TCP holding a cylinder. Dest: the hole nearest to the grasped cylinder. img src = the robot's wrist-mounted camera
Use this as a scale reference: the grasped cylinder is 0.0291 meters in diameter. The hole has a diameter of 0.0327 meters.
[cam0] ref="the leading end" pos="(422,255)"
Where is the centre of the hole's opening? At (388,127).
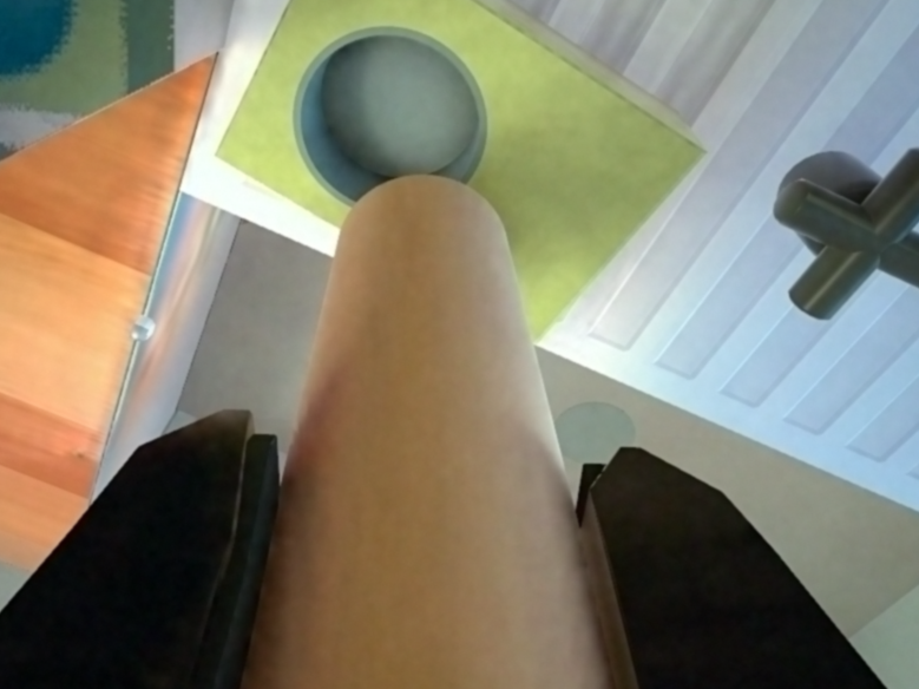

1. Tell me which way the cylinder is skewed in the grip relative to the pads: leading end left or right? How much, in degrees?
0°
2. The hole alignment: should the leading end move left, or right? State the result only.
Left
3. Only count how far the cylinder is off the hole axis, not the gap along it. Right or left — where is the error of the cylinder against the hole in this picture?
Right
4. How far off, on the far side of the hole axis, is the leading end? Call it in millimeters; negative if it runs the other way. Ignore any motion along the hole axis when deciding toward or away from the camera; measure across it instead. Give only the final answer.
14
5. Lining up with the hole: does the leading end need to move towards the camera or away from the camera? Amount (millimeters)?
Towards, 14 mm
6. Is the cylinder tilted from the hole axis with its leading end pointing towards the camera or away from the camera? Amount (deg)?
Away, 3°
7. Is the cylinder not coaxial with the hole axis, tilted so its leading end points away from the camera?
Yes
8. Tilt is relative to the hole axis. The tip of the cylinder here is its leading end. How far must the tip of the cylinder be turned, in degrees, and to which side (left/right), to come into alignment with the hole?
5 degrees, right
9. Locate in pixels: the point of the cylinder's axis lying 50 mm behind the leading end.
(423,459)
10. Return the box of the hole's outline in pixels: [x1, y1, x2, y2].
[300, 35, 479, 210]
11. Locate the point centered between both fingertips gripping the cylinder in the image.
(426,489)
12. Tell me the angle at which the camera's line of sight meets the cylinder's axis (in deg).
27°
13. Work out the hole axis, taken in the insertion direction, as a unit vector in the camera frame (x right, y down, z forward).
[0.13, -0.48, 0.87]
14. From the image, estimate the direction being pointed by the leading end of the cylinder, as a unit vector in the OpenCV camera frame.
[0.03, -0.46, 0.89]
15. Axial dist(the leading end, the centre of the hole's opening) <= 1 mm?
No
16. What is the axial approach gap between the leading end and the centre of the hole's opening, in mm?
17 mm
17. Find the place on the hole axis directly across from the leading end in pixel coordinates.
(373,160)
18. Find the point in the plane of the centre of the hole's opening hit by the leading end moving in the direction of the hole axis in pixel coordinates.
(430,213)
